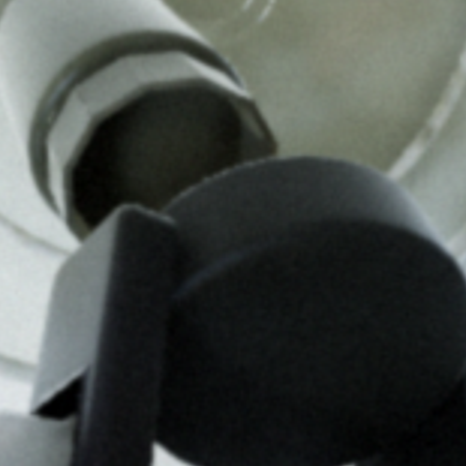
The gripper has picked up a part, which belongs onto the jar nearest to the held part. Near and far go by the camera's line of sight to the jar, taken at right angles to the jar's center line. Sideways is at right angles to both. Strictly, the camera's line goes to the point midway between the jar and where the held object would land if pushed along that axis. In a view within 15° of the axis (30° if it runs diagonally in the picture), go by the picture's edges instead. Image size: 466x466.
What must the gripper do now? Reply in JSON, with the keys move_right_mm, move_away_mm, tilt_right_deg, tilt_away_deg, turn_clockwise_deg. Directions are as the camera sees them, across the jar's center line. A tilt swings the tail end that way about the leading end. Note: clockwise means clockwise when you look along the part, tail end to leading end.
{"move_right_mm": -3.1, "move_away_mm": -2.2, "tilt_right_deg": 12, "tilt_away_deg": 1, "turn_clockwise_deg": 0}
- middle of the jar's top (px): [174, 184]
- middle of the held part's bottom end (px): [278, 287]
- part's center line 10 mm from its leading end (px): [297, 336]
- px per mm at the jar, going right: 6.2
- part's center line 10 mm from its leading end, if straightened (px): [311, 328]
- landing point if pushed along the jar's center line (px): [196, 182]
